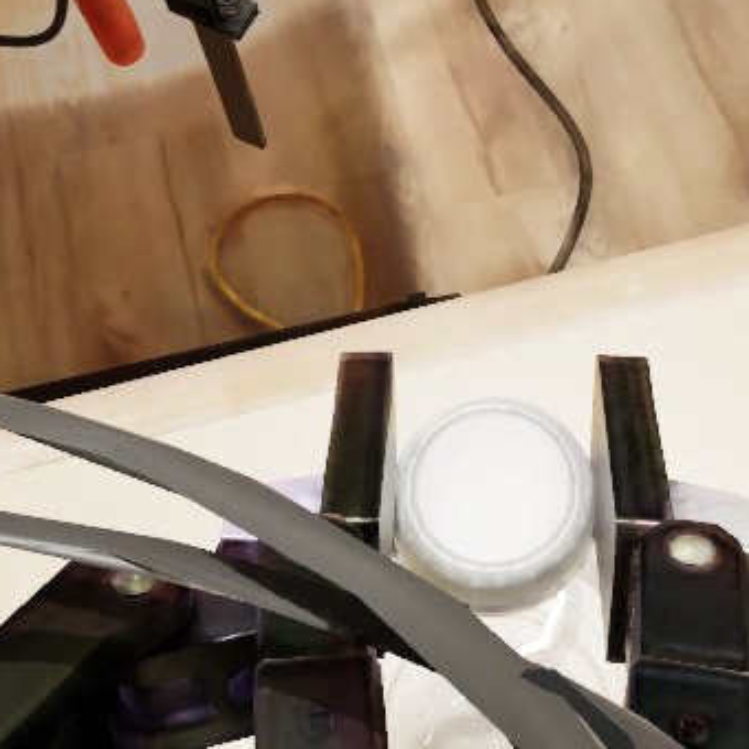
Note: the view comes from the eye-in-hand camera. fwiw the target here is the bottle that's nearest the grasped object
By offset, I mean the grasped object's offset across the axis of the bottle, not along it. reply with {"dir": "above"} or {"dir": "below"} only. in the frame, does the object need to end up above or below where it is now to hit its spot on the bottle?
{"dir": "above"}
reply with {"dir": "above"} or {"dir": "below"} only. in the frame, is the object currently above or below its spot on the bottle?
{"dir": "below"}
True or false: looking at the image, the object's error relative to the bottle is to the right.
False
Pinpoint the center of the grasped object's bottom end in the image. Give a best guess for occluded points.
[491, 510]
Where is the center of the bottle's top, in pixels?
[495, 593]
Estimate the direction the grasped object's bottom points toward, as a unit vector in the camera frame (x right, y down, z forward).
[0.03, 0.45, 0.89]
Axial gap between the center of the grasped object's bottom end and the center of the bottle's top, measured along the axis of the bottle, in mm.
Unclear from nearly end-on: about 42 to 70 mm. A look from the side would settle it.
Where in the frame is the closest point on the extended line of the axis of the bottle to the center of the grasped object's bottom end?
[494, 482]
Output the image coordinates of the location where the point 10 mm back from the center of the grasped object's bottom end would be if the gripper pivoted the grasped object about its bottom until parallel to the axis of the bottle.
[491, 488]
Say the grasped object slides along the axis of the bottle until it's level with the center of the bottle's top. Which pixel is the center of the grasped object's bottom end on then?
[492, 616]
